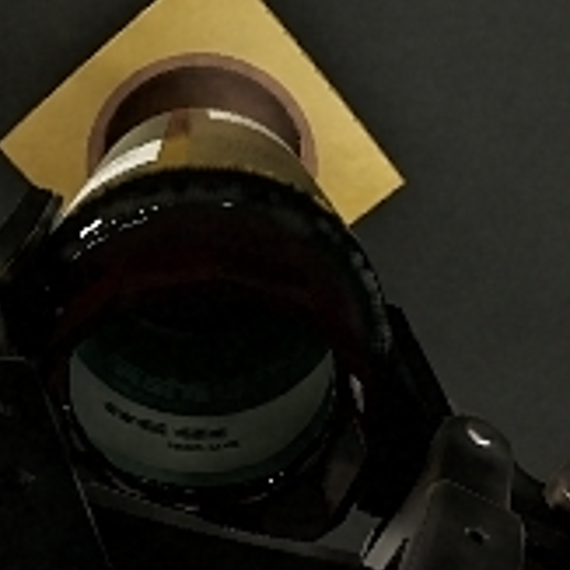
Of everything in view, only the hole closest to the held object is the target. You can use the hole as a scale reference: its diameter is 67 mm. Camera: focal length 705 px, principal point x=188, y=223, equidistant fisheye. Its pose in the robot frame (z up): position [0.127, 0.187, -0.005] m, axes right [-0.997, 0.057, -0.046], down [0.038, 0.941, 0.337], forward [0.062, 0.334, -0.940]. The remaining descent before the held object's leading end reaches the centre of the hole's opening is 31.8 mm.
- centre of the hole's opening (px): x=200, y=169
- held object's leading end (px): x=201, y=218
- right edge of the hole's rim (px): x=303, y=179
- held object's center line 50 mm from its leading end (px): x=201, y=280
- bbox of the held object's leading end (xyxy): [94, 111, 308, 317]
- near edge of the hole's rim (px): x=211, y=65
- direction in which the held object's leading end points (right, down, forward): [0.02, -0.27, 0.96]
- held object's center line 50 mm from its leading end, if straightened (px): x=194, y=295
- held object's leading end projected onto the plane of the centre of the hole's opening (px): x=204, y=186
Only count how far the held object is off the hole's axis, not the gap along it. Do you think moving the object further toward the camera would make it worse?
No
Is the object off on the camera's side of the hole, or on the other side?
the other side
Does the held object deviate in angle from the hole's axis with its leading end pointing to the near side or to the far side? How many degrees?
far side, 4°
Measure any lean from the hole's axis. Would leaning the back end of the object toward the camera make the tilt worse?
Yes
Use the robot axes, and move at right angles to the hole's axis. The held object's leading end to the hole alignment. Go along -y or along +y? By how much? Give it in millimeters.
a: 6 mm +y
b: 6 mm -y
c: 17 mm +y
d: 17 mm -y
b
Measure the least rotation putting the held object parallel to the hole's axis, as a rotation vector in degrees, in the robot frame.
[-4, 2, 0]
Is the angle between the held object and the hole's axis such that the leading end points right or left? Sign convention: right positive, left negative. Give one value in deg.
-1
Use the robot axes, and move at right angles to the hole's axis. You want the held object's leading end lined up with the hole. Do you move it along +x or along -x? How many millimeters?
+x, 1 mm
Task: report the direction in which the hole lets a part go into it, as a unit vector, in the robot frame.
[0.00, 0.00, -1.00]
